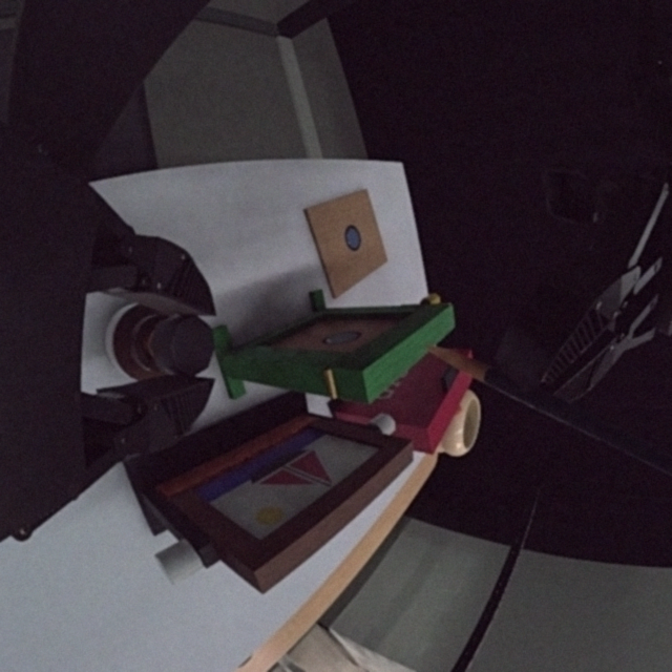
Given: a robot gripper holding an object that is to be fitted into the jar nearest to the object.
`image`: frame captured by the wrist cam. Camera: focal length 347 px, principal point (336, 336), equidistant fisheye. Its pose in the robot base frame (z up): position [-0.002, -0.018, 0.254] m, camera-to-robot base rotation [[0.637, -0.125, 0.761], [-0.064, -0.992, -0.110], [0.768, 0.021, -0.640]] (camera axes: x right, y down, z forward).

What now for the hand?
Tilt the object's rear end 2 deg down in the image and 16 deg toward the camera, pivoting on its leading end. Move the object 3.4 mm away from the camera. Then guide it straight in.

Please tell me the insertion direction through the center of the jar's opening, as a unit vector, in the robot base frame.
[0.00, 0.00, -1.00]

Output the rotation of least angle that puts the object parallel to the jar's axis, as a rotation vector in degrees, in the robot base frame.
[-2, -16, 0]
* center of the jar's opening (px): (161, 343)
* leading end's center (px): (161, 344)
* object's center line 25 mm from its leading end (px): (189, 345)
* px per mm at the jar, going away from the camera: 1.5
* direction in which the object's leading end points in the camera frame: [-0.92, -0.02, 0.40]
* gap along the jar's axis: 8.7 mm
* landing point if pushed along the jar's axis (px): (156, 343)
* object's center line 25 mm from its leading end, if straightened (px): (178, 346)
